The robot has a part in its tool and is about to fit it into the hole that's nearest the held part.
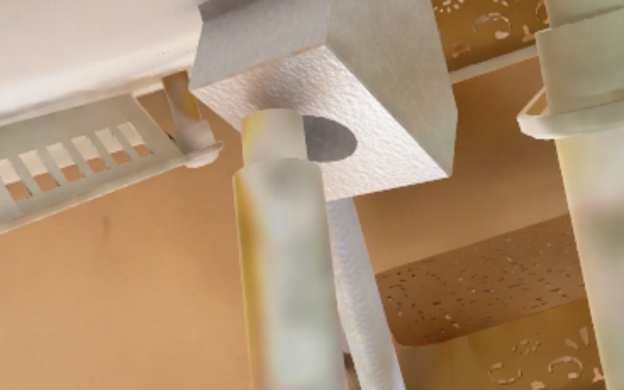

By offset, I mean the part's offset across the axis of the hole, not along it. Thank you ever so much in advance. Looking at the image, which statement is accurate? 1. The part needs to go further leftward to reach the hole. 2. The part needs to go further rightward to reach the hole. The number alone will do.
2
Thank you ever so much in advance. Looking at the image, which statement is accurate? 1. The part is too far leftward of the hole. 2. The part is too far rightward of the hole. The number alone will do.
1
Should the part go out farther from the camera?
Yes
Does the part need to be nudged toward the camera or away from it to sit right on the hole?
Away from it
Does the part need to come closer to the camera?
No.
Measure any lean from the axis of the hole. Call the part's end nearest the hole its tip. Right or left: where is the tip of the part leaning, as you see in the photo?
left
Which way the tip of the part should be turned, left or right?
It should be turned to the right.
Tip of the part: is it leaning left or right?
Left.
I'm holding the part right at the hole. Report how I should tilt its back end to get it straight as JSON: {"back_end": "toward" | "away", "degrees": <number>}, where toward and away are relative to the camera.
{"back_end": "toward", "degrees": 9.0}
